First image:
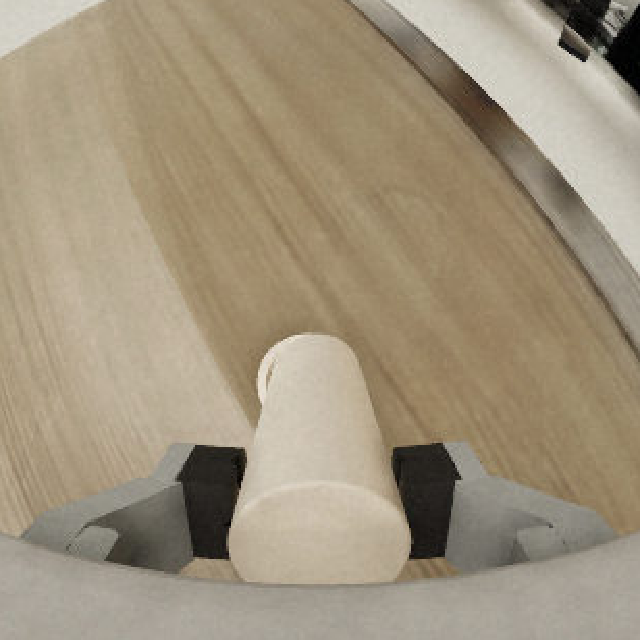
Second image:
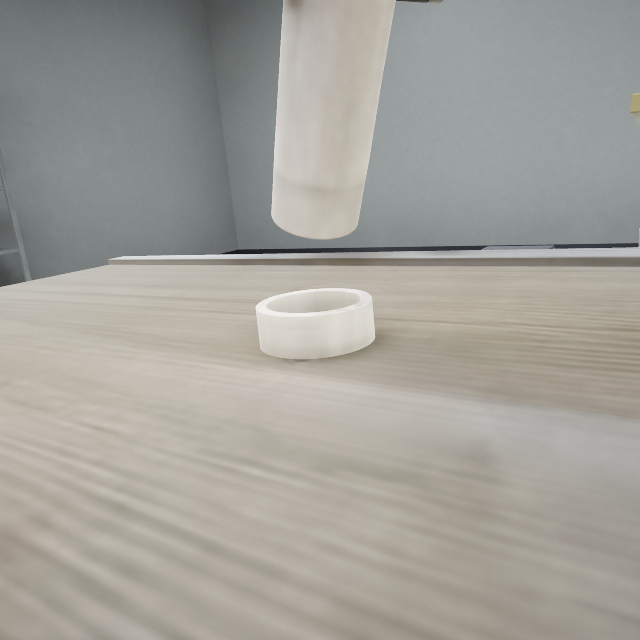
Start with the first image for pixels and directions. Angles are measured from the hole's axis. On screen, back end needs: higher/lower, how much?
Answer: Higher, 25°
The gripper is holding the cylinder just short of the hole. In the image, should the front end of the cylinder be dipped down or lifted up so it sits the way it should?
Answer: down
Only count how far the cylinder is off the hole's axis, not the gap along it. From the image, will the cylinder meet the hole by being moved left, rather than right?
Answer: Yes
